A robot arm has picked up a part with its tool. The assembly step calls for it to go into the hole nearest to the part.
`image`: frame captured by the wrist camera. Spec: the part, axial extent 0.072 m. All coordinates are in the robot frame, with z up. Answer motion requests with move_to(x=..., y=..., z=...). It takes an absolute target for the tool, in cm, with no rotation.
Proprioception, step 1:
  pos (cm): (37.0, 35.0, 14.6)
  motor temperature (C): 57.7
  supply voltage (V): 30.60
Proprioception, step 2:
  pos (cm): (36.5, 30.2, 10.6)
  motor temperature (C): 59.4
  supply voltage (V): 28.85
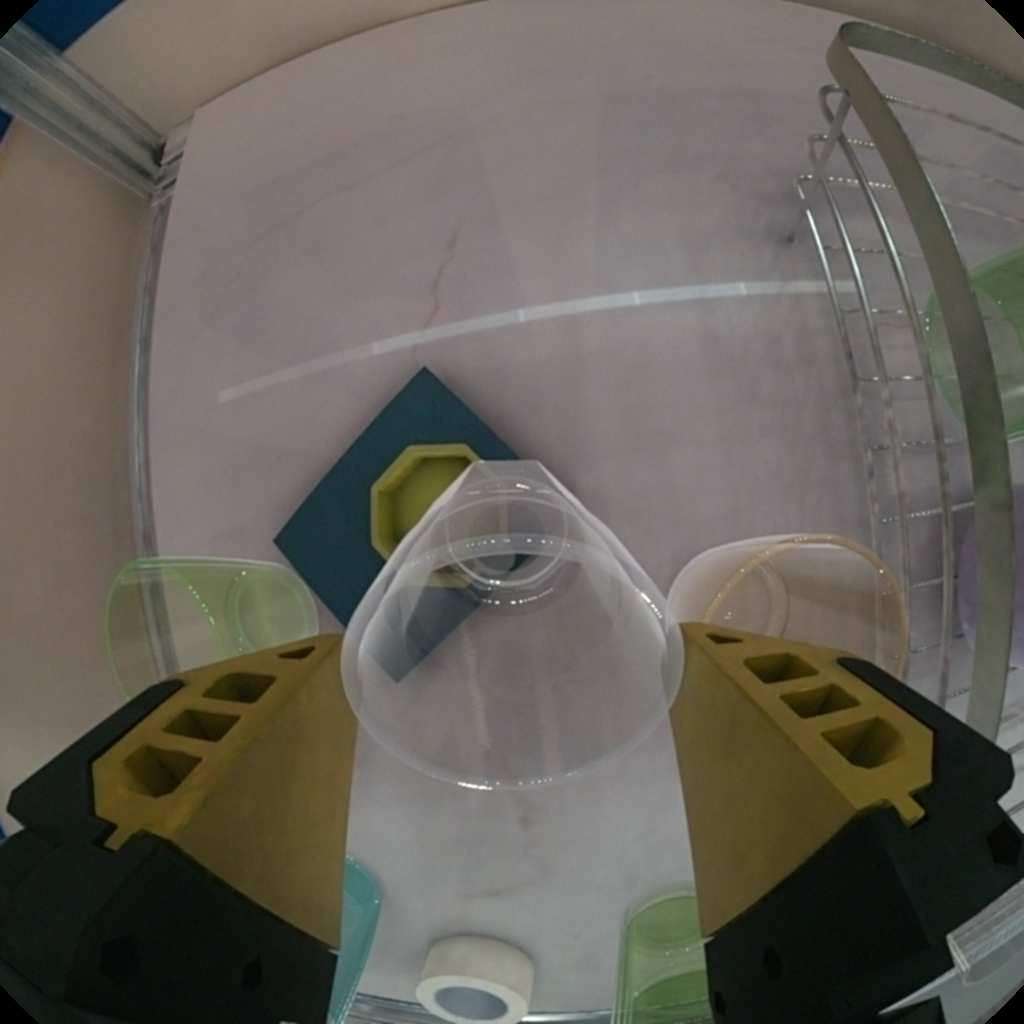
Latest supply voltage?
28.85 V
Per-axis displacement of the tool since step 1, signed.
(-0.5, -4.8, -4.0)
